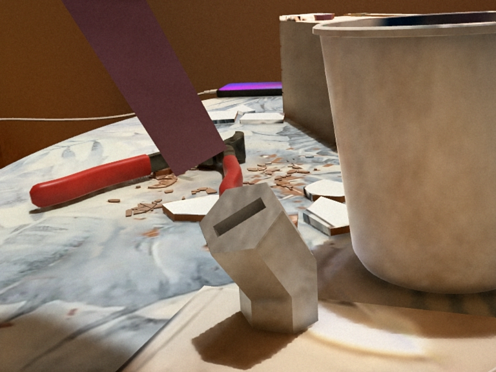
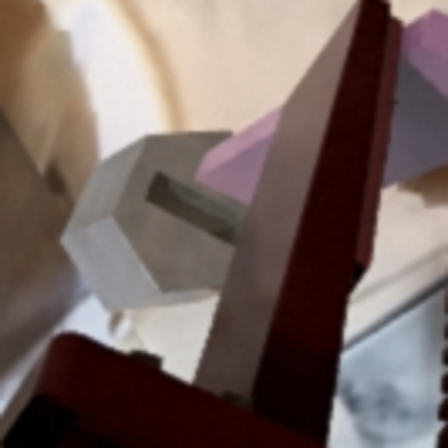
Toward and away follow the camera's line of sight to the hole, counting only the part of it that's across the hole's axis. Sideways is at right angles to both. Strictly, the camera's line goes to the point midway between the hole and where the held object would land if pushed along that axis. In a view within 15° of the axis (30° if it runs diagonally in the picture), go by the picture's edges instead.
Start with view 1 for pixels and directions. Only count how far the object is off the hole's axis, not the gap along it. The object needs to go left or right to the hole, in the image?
Left
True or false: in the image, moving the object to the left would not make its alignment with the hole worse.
True
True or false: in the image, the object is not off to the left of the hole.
True
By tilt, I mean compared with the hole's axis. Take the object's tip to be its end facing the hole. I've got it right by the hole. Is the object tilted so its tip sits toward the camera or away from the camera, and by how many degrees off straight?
Tip toward the camera, 2°
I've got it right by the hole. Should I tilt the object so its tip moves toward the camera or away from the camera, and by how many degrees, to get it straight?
Tip away from the camera, 2°
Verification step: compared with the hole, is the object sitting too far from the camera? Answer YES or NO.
YES
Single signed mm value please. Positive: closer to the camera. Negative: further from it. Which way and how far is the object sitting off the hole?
-1.7
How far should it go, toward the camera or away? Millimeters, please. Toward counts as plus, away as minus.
+1.7 mm
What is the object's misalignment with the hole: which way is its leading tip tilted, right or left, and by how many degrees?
Left, 5 degrees
